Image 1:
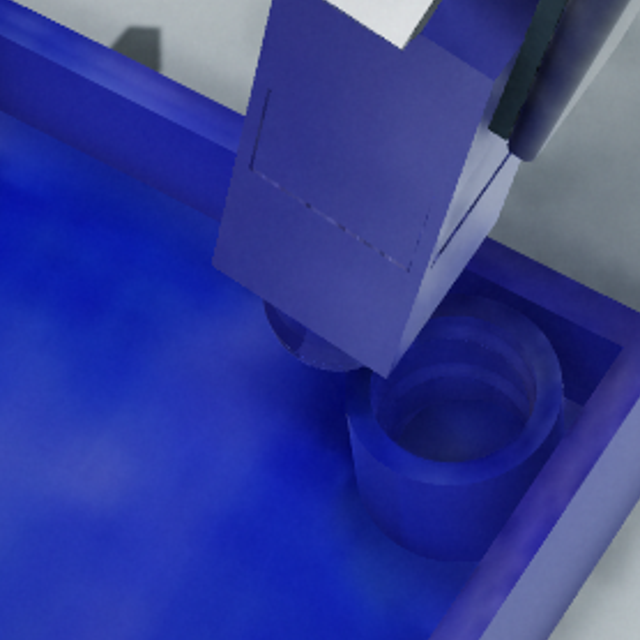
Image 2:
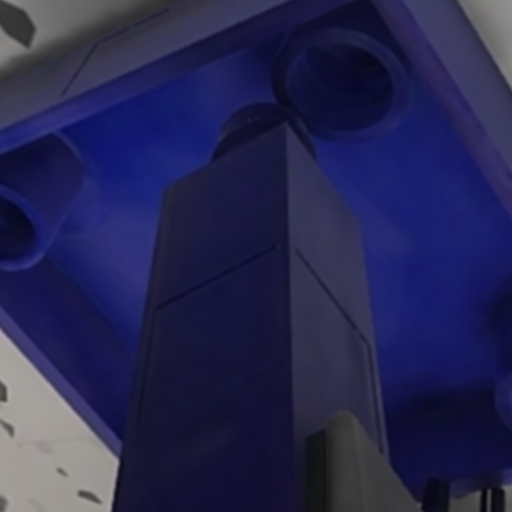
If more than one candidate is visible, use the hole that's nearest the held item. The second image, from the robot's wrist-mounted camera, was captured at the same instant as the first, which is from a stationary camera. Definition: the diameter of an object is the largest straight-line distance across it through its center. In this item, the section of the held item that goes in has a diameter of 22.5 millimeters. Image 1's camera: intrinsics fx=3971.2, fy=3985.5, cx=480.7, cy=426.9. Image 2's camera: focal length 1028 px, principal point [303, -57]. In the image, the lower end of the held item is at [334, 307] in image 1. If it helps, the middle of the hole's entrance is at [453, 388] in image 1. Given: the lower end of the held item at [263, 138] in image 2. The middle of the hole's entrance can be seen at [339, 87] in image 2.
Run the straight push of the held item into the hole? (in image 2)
No. Swing the held item's rear end 10.8° to the left and 9.2° away from the viewer, pivoting on its leading end. Shift the held item 13.2 mm to the right and 14.9 mm toward the viewer. Then push it straight in.
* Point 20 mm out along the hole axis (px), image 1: [446, 320]
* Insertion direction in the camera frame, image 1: [0.04, 0.48, 0.88]
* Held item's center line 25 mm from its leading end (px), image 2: [262, 204]
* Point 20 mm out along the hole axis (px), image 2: [324, 142]
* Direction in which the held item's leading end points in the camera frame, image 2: [-0.03, -0.38, 0.93]
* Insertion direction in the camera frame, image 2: [0.19, -0.46, 0.87]
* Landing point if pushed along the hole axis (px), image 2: [270, 117]
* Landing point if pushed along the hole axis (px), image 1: [338, 334]
